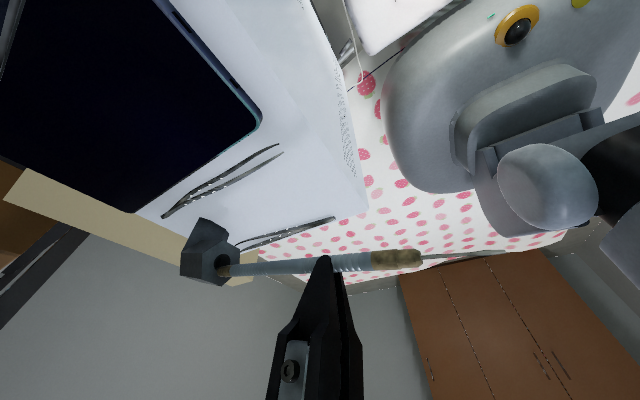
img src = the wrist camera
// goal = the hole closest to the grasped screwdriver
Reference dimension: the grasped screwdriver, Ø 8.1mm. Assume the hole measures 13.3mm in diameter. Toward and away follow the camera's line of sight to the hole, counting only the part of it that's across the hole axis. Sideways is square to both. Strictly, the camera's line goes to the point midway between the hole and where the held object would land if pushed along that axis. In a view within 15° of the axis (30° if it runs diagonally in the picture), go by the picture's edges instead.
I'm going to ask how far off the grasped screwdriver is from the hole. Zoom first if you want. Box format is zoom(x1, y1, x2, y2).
zoom(160, 230, 260, 330)
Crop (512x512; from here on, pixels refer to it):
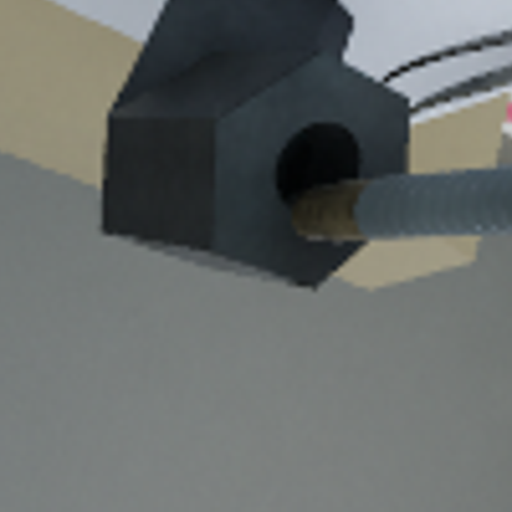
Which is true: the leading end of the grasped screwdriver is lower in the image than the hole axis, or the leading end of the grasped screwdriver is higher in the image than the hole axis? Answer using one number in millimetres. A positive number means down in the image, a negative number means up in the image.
6.5
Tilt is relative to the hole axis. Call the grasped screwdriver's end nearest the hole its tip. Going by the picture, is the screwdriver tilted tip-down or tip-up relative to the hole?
tip-down
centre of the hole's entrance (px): (319, 167)
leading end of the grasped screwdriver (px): (311, 213)
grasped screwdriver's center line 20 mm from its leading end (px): (390, 207)
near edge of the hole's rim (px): (276, 162)
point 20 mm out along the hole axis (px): (396, 173)
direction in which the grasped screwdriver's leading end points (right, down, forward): [-0.82, 0.23, 0.53]
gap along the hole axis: 1.4 mm
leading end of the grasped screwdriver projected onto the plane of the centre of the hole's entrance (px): (306, 212)
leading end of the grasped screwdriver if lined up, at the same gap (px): (324, 167)
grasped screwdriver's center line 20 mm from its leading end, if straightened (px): (390, 223)
